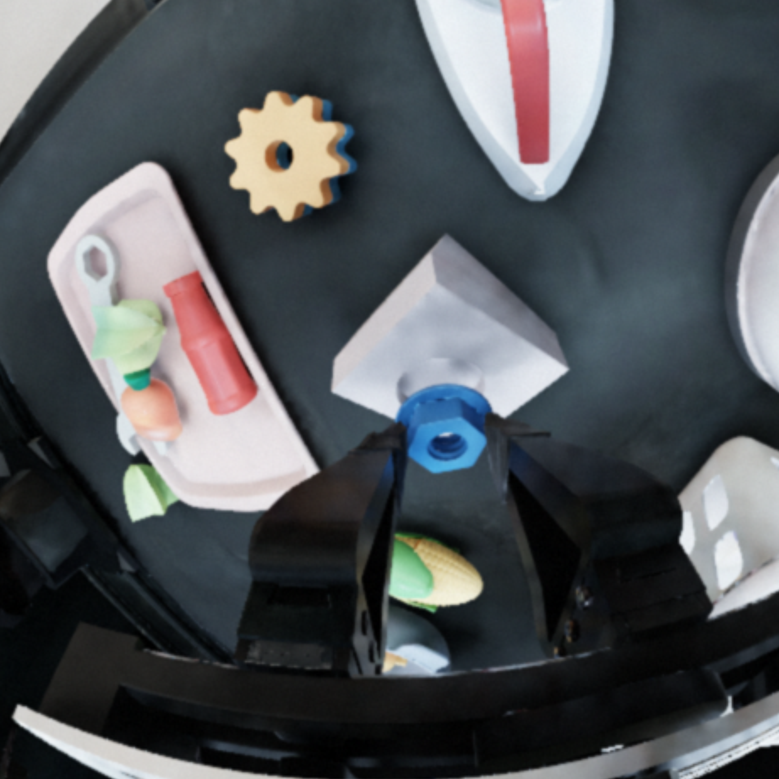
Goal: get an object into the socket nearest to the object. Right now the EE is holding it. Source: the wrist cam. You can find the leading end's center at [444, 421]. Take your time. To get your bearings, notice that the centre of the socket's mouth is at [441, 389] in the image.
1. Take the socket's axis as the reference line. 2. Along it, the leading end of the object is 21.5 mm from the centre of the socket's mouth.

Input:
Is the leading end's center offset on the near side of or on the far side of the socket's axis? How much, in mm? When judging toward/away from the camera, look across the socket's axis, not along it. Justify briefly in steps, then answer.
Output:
Leading end at [444, 421], socket at [441, 389]
Gap along the axis ≈ 21.5 mm
Pushed straight in, it lands at [438, 376]
Its miss has a component of 13.7 px to the near side
Scale that way ≈ 1.71 px/mm
Offset = 13.7 / 1.71 = 8.0 mm
Final answer: 8.0 mm to the near side

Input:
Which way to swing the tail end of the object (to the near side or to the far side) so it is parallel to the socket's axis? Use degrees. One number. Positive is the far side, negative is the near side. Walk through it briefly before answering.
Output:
If it were straight, the object would be seen about 54° from end-on
It's seen about 44° from end-on
Its tail end leans 54 - 44 = 10° to the near side, so its leading end points to the far side
Final answer: +10
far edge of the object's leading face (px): [448, 454]
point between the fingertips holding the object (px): [443, 424]
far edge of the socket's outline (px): [444, 416]
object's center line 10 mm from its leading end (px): [446, 442]
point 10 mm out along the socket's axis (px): [443, 409]
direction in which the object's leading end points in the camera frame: [-0.01, -0.56, 0.83]
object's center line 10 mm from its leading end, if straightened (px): [447, 445]
